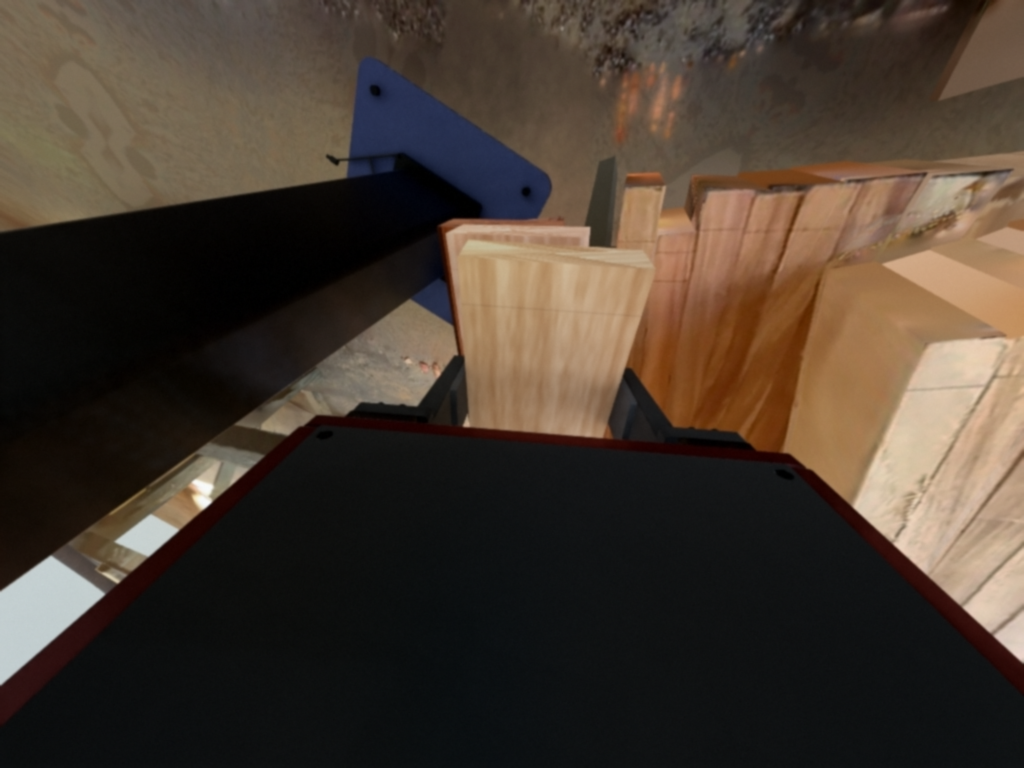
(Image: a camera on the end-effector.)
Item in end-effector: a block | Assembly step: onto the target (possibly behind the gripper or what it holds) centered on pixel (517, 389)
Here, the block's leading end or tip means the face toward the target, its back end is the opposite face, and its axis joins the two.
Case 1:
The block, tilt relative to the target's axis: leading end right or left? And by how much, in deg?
13 deg left
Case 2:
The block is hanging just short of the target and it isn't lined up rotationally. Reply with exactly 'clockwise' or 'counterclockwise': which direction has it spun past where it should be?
clockwise
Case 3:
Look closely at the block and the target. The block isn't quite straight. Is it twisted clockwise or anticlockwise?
clockwise
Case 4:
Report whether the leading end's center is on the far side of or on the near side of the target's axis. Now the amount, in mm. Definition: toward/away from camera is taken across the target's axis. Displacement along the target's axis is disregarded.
9.2 mm to the near side
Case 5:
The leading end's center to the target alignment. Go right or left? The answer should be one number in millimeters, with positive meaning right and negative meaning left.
-16.8
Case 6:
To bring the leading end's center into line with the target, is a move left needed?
Yes
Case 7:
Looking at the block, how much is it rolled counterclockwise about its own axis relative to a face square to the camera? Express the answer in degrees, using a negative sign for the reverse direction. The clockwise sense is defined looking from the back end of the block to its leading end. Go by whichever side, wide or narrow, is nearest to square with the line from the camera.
-3
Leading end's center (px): [535, 411]
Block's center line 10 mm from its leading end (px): [535, 422]
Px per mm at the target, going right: 1.5
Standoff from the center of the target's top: 22.0 mm
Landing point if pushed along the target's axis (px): [544, 390]
